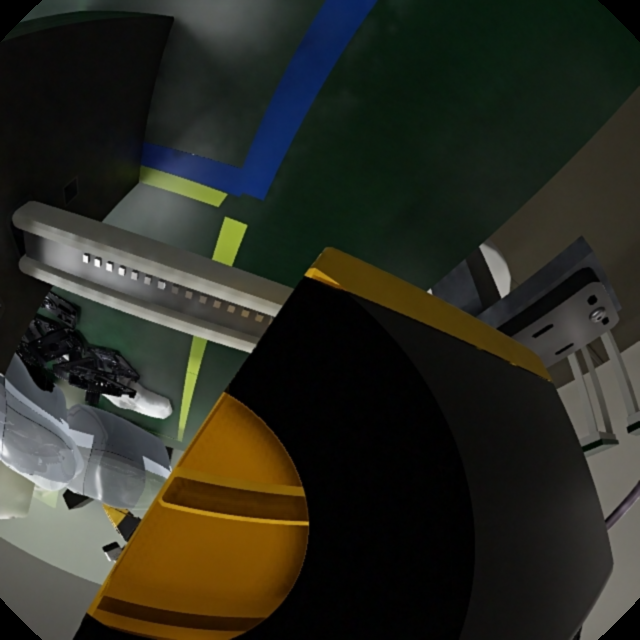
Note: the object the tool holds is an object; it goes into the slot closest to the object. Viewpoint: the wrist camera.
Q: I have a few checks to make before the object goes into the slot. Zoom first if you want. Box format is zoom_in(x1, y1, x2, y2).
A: zoom_in(0, 110, 300, 410)
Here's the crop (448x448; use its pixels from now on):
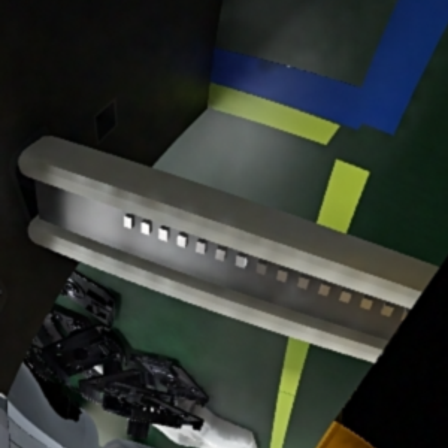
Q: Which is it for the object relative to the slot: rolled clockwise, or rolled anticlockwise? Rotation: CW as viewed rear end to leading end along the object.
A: clockwise
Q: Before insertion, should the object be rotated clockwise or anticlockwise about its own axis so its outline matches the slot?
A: anticlockwise
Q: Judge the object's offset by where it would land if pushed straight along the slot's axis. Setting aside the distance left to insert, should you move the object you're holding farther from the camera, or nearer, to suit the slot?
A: Farther
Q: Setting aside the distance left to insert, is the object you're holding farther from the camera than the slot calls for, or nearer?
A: Nearer
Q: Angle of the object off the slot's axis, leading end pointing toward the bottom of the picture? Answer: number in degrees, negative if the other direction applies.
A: 1
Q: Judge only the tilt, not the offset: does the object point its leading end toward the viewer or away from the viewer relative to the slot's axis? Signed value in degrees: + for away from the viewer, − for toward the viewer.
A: -1
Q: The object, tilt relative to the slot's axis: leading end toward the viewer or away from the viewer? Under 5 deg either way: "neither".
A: neither
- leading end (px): [34, 187]
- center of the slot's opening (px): [40, 189]
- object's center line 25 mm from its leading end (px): [163, 234]
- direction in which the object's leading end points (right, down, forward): [-0.89, -0.30, -0.35]
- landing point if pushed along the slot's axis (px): [23, 183]
